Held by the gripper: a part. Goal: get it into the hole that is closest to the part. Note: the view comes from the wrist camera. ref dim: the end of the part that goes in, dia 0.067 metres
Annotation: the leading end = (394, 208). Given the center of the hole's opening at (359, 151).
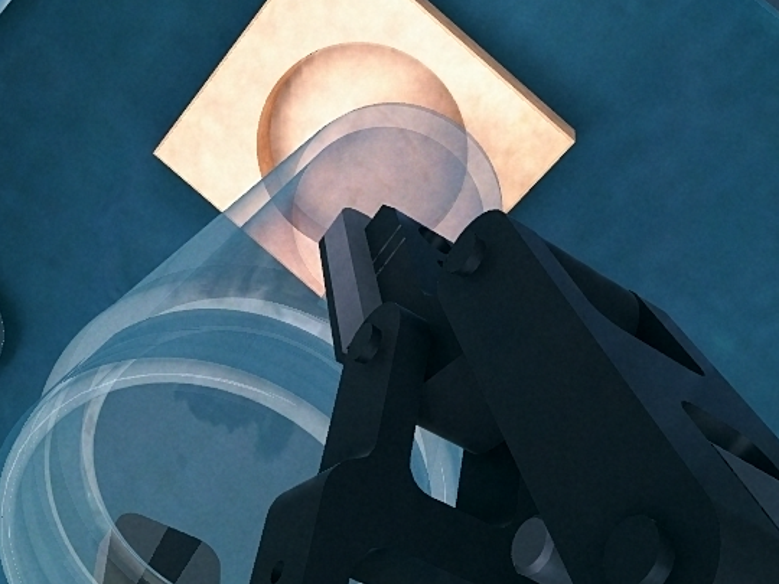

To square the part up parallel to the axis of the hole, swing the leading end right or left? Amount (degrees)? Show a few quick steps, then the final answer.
Leading end at (394, 208)
50 mm back along its center line: (368, 256)
If it were straight, that would be at (364, 256)
The difference has a component of 3.4 px right
At about 3.73 px/mm, that's 3.4 / 3.73 = 0.9 mm
Its tail end leans asin(0.9 / 50) = 1° that way, so its leading end points left
Final answer: 1° right
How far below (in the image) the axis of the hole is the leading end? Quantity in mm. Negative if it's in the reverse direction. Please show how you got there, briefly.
Leading end at (394, 208), hole at (359, 151)
Gap along the axis ≈ 15.0 mm
Pushed straight in, it lands at (402, 197)
Its miss has a component of 43.3 px toward the bottom of the picture
Scale that way ≈ 3.03 px/mm
Offset = 43.3 / 3.03 = 14.3 mm
Final answer: 14.3
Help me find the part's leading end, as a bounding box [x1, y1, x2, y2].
[291, 101, 502, 309]
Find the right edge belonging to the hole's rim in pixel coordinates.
(467, 156)
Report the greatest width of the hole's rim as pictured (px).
216
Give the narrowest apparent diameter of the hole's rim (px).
207
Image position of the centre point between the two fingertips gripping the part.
(264, 406)
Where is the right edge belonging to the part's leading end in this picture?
(502, 214)
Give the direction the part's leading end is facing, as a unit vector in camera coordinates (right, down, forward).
[0.20, -0.32, 0.93]
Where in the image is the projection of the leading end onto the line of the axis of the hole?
(350, 161)
